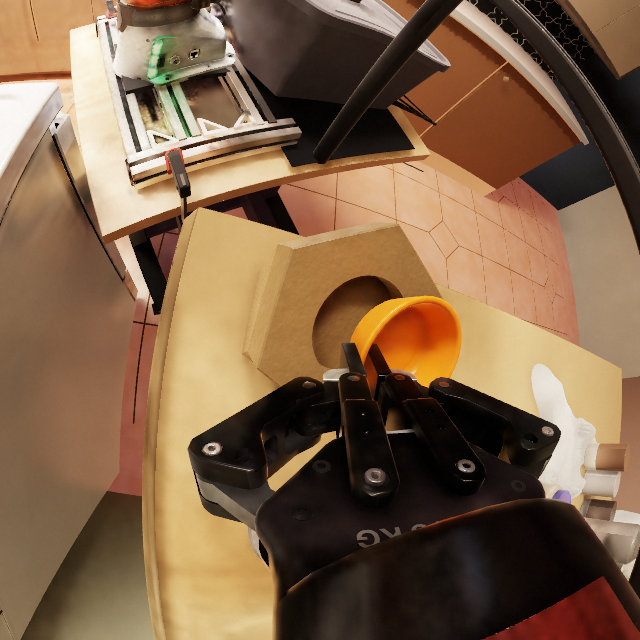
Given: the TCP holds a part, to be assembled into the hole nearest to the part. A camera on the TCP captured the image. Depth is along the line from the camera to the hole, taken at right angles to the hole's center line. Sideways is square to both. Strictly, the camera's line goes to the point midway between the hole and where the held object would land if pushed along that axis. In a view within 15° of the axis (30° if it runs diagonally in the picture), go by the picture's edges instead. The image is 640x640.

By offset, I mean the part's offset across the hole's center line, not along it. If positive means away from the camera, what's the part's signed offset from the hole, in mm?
+9.1 mm

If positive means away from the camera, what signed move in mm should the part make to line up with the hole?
-9.1 mm
